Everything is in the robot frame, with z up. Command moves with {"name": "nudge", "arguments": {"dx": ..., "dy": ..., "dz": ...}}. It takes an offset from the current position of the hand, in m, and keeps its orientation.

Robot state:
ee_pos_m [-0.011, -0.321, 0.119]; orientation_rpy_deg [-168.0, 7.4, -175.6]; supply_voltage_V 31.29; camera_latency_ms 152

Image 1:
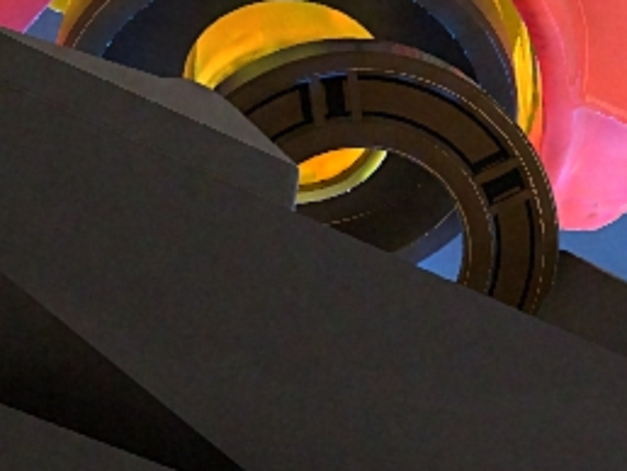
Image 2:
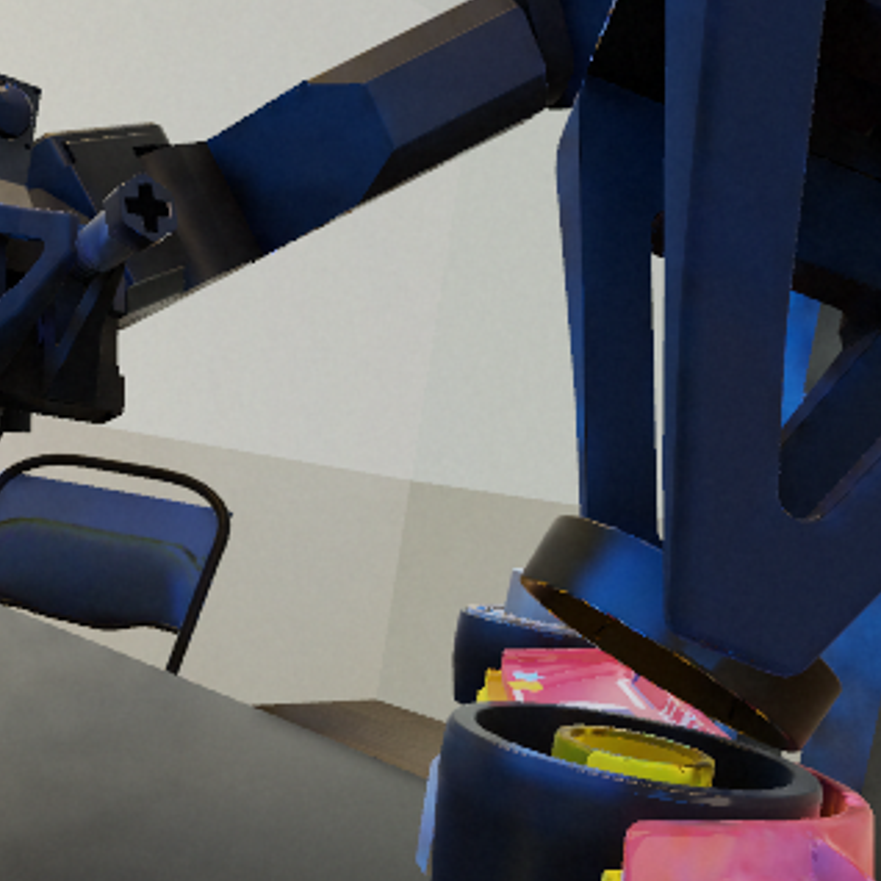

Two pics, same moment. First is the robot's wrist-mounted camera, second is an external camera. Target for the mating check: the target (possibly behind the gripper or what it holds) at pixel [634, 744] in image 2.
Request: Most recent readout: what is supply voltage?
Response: 31.29 V
